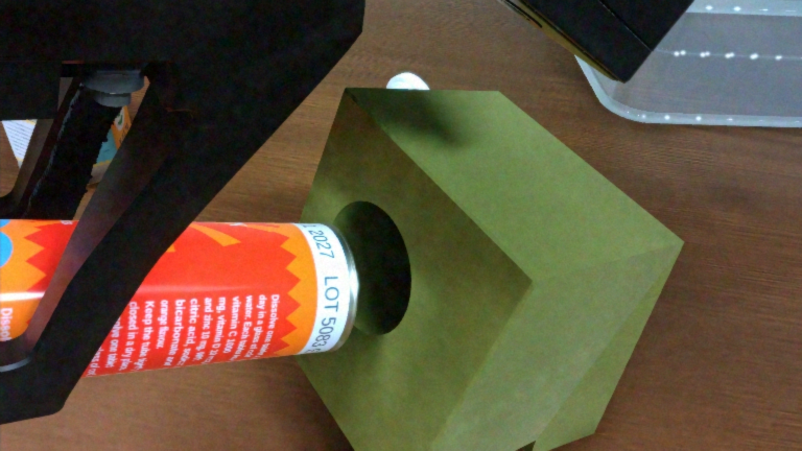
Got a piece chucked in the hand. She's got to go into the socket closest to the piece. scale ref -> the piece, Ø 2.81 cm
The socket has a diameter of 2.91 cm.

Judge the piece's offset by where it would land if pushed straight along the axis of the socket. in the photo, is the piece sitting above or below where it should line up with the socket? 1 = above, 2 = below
2
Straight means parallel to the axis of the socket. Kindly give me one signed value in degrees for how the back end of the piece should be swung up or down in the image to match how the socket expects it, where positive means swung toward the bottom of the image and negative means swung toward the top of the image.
+8°
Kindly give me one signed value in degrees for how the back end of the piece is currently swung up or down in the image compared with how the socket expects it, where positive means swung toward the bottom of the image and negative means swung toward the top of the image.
-8°
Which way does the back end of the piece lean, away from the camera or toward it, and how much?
Away from the camera, 5 degrees.
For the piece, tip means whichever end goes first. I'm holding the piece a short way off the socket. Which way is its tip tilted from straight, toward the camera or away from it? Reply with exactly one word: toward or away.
toward
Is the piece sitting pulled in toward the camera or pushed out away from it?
Pushed out away from the camera, 8 mm.
